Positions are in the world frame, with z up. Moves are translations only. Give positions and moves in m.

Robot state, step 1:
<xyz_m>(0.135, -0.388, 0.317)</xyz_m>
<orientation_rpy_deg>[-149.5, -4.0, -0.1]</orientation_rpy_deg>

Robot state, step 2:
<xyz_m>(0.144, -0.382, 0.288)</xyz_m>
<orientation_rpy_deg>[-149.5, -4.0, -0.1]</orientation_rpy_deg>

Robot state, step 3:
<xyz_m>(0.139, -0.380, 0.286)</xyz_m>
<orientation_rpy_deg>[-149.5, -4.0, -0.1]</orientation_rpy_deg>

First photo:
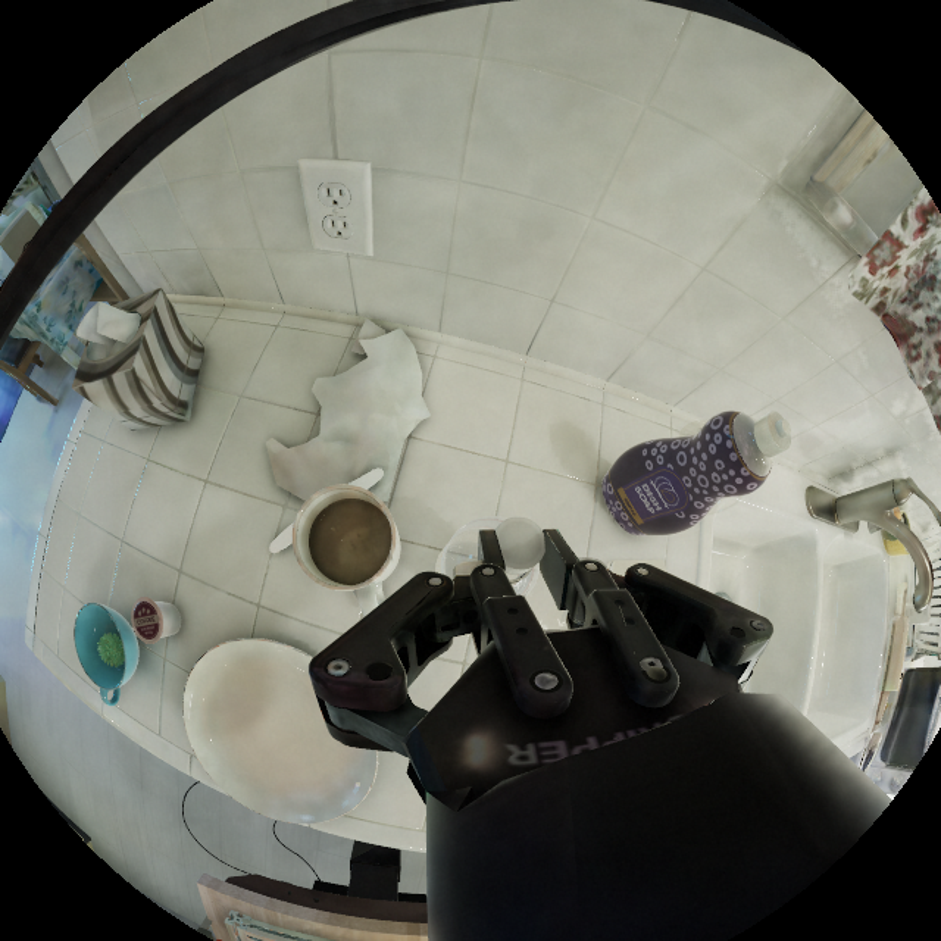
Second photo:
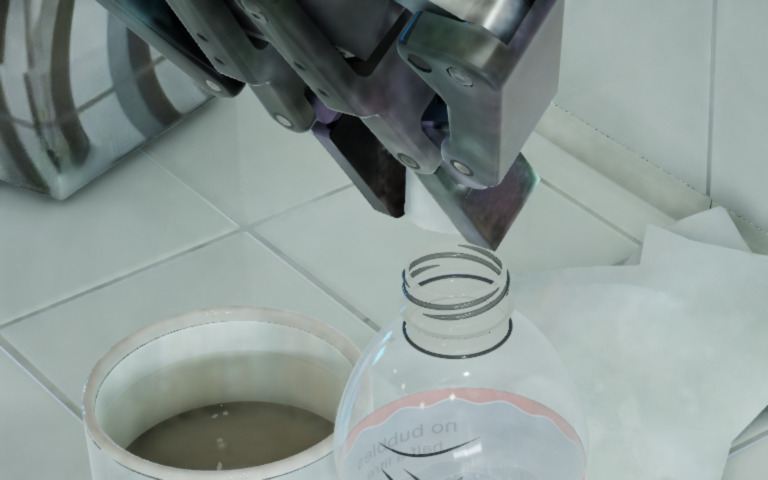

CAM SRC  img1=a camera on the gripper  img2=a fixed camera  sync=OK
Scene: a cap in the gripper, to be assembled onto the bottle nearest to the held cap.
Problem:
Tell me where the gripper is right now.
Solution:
(0.139, -0.380, 0.286)
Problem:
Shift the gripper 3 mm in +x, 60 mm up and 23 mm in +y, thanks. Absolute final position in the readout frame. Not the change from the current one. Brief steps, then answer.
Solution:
Now at (0.139, -0.380, 0.286)
Move by (0.003, 0.023, 0.060)
x: 0.139 + 0.003 = 0.142
y: -0.380 + 0.023 = -0.357
z: 0.286 + 0.060 = 0.346
So: (0.142, -0.357, 0.346)
